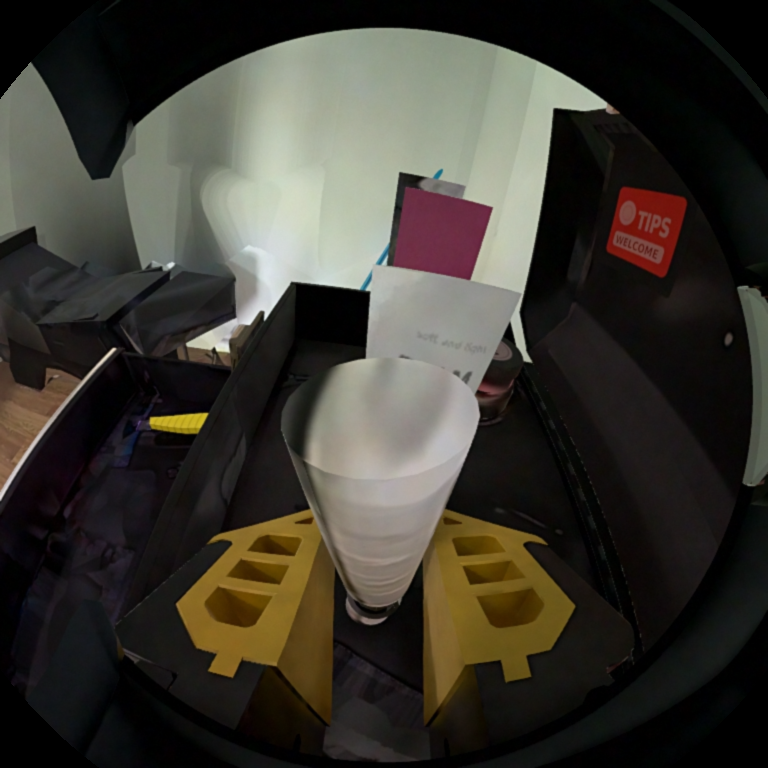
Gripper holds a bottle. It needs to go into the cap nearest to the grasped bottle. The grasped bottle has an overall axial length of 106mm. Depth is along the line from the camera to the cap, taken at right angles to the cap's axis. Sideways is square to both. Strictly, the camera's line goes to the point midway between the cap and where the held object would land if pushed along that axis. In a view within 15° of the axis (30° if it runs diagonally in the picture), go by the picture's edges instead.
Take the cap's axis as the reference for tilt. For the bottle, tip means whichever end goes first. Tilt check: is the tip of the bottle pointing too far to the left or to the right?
right
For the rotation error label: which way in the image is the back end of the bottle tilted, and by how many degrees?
Left, 7°
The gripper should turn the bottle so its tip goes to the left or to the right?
So the tip goes to the left.
